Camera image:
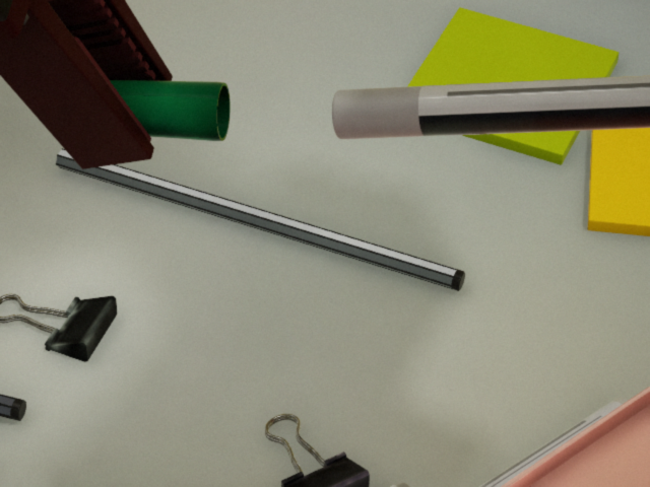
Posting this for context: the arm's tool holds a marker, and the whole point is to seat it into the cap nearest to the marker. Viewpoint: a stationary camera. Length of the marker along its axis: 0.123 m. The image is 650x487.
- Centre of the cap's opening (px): [223, 111]
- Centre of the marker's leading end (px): [337, 114]
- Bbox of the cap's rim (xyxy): [217, 85, 229, 137]
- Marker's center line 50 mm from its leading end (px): [520, 107]
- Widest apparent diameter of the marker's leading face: 49 px
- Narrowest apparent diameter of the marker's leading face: 13 px
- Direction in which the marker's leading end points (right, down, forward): [-0.96, 0.02, 0.28]
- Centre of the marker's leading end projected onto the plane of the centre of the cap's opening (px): [225, 110]
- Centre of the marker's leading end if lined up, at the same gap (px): [336, 116]
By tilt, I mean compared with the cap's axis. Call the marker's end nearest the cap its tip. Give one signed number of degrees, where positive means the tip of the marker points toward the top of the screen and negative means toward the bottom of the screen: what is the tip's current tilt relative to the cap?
-5
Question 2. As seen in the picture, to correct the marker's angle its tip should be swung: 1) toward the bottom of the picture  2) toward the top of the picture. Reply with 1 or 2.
2
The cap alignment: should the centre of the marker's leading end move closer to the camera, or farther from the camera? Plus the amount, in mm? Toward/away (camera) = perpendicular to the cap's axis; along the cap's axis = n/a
Closer, 2.3 mm
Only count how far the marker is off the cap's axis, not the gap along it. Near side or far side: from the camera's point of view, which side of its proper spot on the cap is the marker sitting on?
Far side
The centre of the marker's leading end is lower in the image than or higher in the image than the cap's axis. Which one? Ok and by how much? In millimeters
Higher, 0.6 mm
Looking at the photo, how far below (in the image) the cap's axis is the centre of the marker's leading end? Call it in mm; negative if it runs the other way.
-0.6
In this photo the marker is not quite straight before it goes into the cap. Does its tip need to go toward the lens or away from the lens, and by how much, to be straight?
Toward the lens, 6°
